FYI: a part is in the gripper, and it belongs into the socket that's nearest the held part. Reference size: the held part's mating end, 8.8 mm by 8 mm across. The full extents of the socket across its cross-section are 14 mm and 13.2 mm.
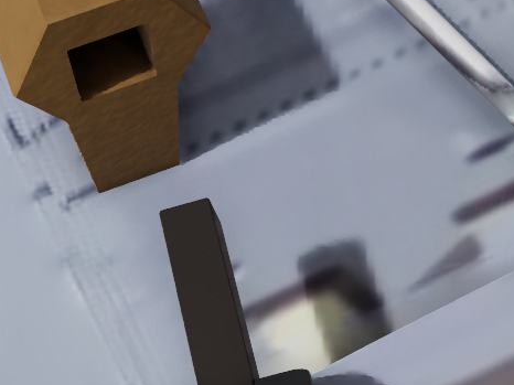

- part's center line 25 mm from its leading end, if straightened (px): (251, 362)
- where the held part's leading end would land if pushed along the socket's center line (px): (128, 67)
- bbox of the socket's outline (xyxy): [66, 22, 157, 102]

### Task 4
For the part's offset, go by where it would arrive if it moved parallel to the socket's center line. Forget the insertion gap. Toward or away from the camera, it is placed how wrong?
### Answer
Too far away from the camera

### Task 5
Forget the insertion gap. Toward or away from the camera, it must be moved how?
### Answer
Toward the camera
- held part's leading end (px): (190, 215)
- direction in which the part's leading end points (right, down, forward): [-0.19, -0.90, 0.39]

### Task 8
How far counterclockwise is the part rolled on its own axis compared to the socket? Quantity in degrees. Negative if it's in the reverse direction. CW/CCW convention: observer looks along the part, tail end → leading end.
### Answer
9.7

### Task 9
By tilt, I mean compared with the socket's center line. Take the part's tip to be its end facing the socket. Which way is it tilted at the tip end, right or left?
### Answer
right

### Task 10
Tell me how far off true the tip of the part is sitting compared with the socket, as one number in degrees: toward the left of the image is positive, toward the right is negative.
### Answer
-9.2°
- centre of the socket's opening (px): (113, 63)

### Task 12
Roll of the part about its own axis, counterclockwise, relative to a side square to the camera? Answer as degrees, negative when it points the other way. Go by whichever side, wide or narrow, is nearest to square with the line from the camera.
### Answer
7.7
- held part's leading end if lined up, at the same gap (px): (175, 213)
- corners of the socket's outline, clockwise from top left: (66, 50), (148, 22), (157, 75), (81, 102)
